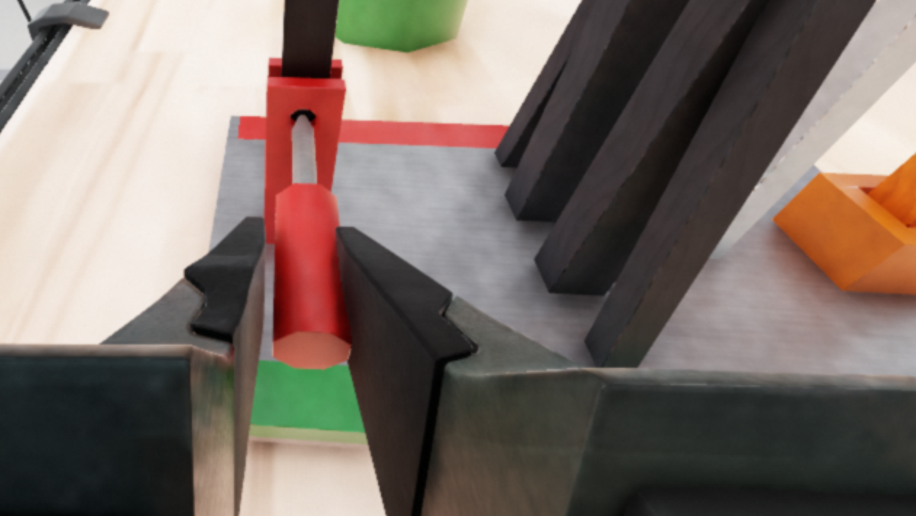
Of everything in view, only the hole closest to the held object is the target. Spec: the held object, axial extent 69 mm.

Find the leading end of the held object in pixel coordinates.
(302, 117)

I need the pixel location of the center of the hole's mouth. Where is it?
(303, 121)

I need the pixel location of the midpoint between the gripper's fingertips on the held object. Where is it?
(305, 253)

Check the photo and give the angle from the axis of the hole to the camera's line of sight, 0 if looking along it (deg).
37.3°

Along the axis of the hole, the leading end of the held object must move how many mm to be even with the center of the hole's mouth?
1.6 mm

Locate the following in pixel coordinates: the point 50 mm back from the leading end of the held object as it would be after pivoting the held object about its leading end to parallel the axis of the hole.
(305, 261)

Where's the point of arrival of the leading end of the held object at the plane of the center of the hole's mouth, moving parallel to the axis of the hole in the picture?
(302, 114)

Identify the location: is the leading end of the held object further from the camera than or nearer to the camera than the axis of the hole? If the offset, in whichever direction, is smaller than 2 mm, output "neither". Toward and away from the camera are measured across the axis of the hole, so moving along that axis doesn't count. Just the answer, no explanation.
Nearer

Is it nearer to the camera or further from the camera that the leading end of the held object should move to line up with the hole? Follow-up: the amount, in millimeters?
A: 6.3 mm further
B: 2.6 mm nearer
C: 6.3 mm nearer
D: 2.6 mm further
D
